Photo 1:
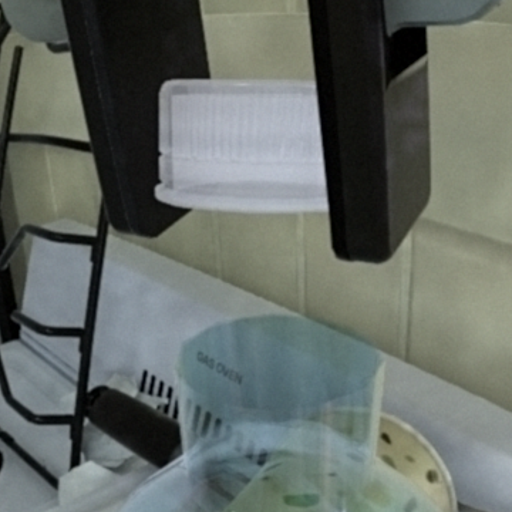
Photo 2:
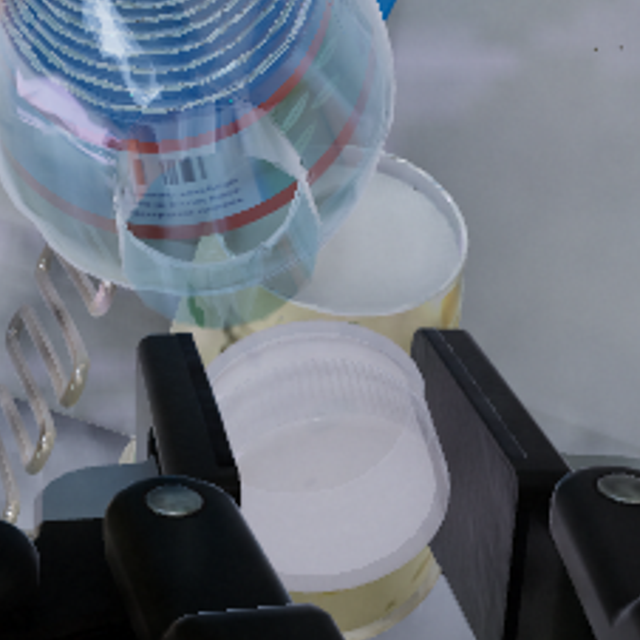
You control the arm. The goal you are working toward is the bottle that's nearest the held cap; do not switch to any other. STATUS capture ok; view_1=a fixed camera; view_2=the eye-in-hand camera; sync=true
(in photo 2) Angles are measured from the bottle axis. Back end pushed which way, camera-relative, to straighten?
Toward the camera.

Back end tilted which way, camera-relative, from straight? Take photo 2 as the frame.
Away from the camera.

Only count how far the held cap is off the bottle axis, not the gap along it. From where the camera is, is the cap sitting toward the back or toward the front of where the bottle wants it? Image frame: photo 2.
back

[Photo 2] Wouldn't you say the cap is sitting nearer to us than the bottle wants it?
No

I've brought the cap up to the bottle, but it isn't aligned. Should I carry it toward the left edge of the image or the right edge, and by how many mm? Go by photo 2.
The left edge, 4 mm
